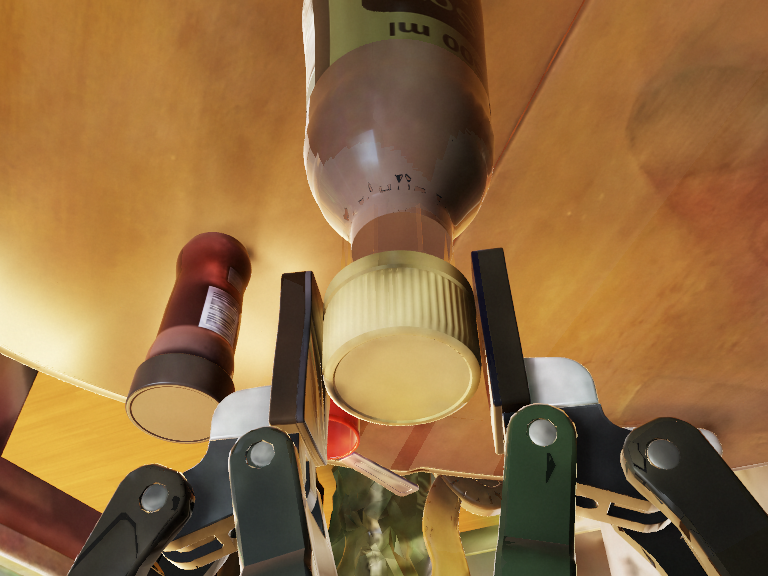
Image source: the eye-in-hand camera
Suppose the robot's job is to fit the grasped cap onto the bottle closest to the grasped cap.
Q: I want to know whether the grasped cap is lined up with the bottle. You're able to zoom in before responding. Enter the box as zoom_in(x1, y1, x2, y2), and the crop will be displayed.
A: zoom_in(280, 160, 540, 420)
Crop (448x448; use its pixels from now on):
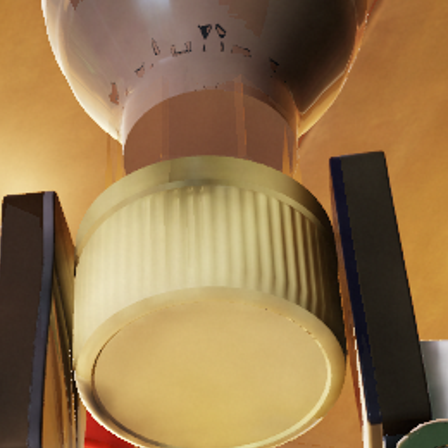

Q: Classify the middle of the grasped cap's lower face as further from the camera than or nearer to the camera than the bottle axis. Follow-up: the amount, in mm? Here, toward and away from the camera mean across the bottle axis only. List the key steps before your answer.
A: Leading end at (205, 254), bottle at (204, 229)
Gap along the axis ≈ 7.5 mm
Pushed straight on, it lands at (204, 213)
Its miss has a component of 15.5 px nearer to the camera
Scale that way ≈ 5.46 px/mm
Offset = 15.5 / 5.46 = 2.8 mm
Answer: 2.8 mm nearer

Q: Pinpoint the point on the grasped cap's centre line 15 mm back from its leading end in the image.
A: (207, 345)

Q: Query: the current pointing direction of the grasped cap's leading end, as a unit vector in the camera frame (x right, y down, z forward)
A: [0.00, -0.70, 0.72]
